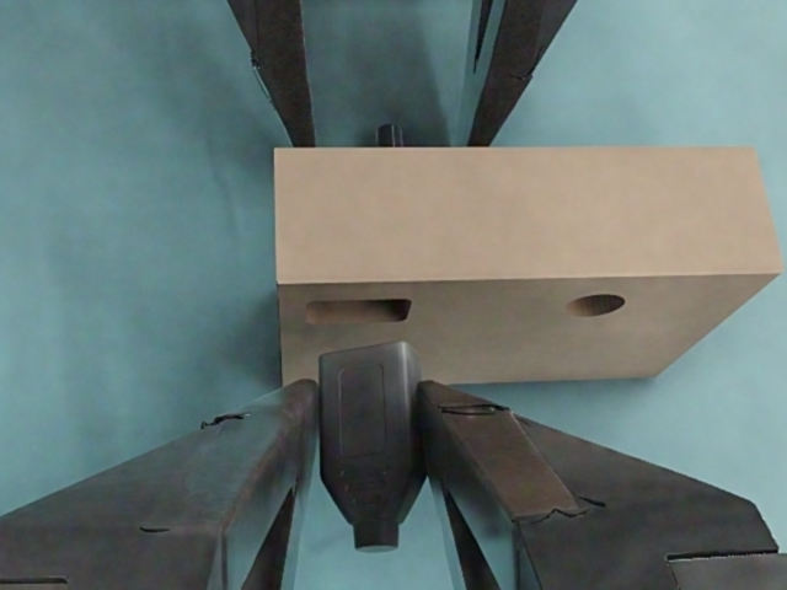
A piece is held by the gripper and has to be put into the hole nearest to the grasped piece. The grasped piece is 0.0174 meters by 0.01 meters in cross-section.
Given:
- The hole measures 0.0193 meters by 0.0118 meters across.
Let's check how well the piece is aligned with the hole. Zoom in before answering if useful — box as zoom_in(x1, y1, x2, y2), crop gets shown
zoom_in(240, 240, 590, 590)
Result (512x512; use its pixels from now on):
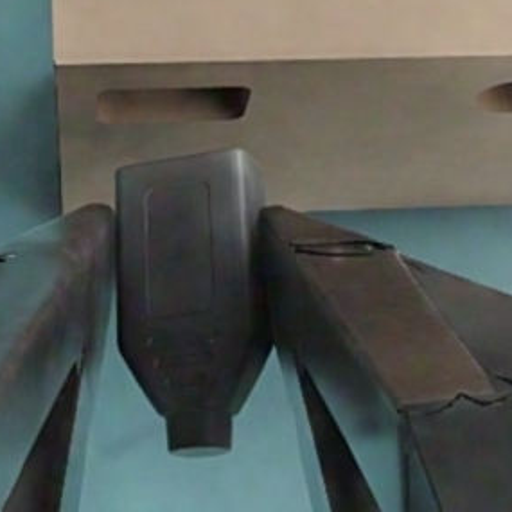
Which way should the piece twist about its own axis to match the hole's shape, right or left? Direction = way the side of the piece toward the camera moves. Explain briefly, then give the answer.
Across its leading end, its midline runs from (125, 177) to (255, 155)
Matched to the hole, that would run from (120, 167) to (258, 166)
So it's rolled about 25° left
Answer: Right
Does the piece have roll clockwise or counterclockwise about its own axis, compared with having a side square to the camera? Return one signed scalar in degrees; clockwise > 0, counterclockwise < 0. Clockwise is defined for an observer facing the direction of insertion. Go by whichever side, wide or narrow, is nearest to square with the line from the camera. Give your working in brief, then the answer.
Across its leading end, its midline runs from (125, 177) to (255, 155)
Square to the camera, that would run from (120, 169) to (258, 164)
So it's rolled about 20° counterclockwise
Answer: -20
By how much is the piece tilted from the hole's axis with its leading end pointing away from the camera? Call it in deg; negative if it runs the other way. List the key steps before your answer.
If it were straight, the piece would be seen about 72° from end-on
It's seen about 69° from end-on
Its rear end leans 72 - 69 = 3° toward the camera, so its leading end points away from the camera
Answer: 3
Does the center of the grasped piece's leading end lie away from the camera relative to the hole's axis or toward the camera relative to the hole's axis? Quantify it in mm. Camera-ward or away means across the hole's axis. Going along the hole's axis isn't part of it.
Away, 0.5 mm
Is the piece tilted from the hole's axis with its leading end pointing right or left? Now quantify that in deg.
Right, 1°
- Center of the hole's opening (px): (172, 105)
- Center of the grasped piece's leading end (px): (189, 166)
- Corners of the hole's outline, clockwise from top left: (97, 89), (253, 86), (242, 119), (96, 123)
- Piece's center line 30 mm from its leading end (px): (198, 407)
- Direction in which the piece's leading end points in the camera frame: [-0.05, -0.91, 0.42]
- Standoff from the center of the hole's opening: 8.2 mm
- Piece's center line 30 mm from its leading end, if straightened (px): (203, 409)
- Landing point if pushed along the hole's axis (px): (186, 106)
